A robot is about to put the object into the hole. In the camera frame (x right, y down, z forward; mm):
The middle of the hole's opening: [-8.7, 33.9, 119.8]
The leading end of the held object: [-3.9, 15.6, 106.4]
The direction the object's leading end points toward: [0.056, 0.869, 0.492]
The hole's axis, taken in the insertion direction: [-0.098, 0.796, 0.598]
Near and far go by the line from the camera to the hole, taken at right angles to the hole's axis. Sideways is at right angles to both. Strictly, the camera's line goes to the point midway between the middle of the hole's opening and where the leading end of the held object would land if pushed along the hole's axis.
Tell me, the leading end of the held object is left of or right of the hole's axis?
Right
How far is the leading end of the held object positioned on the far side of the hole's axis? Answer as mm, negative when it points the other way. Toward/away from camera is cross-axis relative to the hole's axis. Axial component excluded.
0.3
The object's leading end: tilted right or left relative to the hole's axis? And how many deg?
Right, 9°
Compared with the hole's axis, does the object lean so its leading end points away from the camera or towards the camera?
Towards
